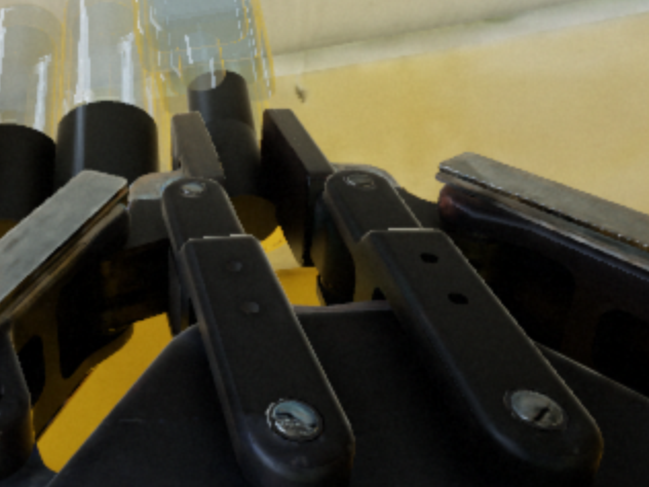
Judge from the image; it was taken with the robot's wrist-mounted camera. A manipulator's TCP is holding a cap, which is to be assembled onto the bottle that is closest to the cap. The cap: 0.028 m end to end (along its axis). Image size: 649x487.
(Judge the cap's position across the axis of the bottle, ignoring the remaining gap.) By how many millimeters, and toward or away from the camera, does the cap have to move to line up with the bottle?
6.8 mm toward the camera.

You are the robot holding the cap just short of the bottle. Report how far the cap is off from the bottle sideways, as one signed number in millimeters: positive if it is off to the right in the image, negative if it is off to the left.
+2.2 mm

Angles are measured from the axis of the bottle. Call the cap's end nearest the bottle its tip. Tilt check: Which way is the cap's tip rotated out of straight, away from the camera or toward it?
The tip is rotated 10° away from the camera.

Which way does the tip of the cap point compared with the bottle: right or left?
Left

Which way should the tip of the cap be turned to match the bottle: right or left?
Right

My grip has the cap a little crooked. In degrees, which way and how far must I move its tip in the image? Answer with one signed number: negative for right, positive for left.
-4°
